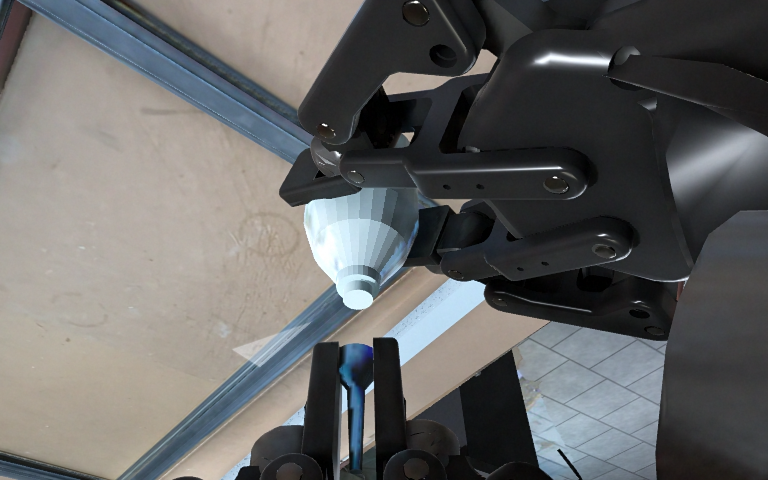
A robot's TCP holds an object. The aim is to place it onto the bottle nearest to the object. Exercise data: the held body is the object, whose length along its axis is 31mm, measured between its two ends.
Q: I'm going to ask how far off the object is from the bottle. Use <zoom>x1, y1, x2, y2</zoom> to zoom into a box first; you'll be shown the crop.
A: <zoom>270, 220, 530, 480</zoom>
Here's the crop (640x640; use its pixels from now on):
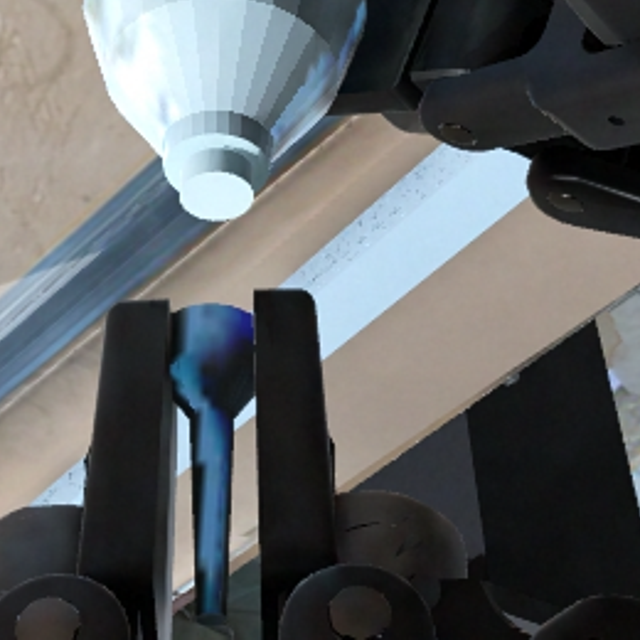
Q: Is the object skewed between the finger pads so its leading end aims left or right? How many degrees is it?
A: 1° right
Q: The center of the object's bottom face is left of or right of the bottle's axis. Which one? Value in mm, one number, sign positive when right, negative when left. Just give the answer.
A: -0.3
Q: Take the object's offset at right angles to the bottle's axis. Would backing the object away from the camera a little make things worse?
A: Yes
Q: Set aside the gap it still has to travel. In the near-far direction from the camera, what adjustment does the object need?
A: Move it nearer the camera.
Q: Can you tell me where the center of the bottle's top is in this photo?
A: (216, 196)
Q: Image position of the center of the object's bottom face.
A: (211, 338)
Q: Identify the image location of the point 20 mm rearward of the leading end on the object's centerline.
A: (208, 505)
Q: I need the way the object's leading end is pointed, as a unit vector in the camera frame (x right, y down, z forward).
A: [-0.02, -0.70, 0.72]
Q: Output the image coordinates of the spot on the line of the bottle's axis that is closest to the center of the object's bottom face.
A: (214, 327)
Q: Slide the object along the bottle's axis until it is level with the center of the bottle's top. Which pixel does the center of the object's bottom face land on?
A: (214, 207)
